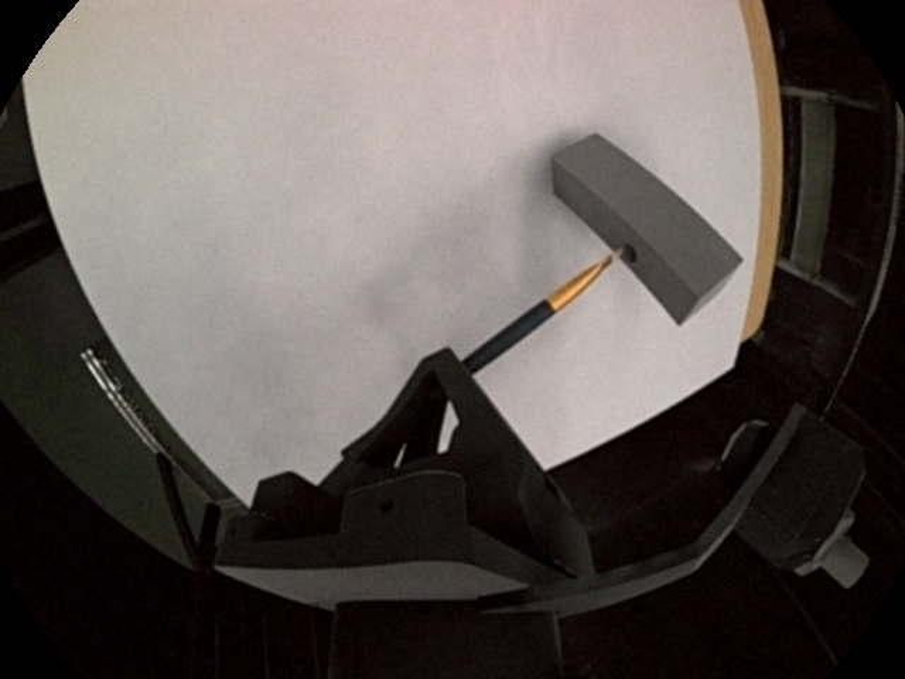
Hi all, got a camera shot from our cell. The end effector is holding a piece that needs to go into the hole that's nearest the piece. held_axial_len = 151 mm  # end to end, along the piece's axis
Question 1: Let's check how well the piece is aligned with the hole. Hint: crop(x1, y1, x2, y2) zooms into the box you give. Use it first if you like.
crop(530, 190, 680, 340)
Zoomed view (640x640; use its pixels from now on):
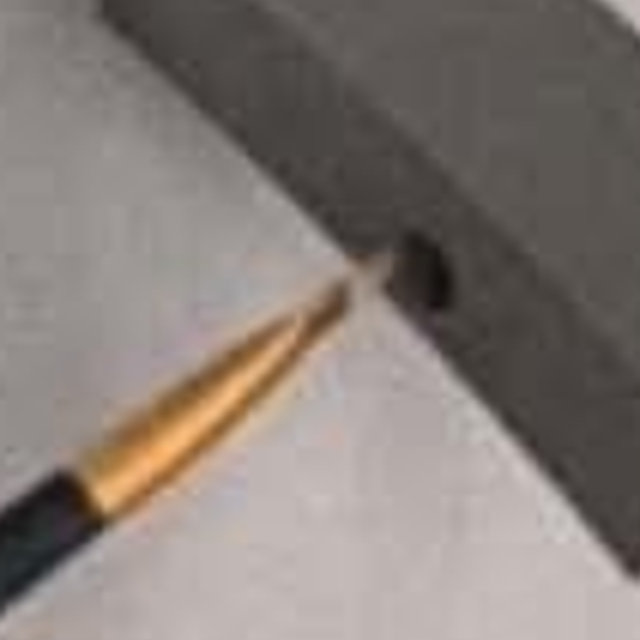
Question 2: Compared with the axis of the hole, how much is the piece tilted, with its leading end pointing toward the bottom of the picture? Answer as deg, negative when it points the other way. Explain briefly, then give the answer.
Leading end at (396, 256)
50 mm back along its center line: (20, 546)
If it were straight, that would be at (0, 518)
The difference has a component of 34.1 px toward the bottom of the picture
At about 10.68 px/mm, that's 34.1 / 10.68 = 3.2 mm
Its tail end leans asin(3.2 / 50) = 4° that way, so its leading end points toward the top of the picture
=> -4
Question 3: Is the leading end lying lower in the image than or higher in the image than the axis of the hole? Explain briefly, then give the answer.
Leading end at (396, 256), hole at (425, 273)
Gap along the axis ≈ 1.7 mm
Pushed straight in, it lands at (408, 248)
Its miss has a component of 30.4 px toward the top of the picture
Scale that way ≈ 9.94 px/mm
Offset = 30.4 / 9.94 = 3.1 mm
=> Higher
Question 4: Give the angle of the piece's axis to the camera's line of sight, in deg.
62°
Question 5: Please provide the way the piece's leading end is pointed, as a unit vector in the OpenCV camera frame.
[0.80, -0.59, -0.06]
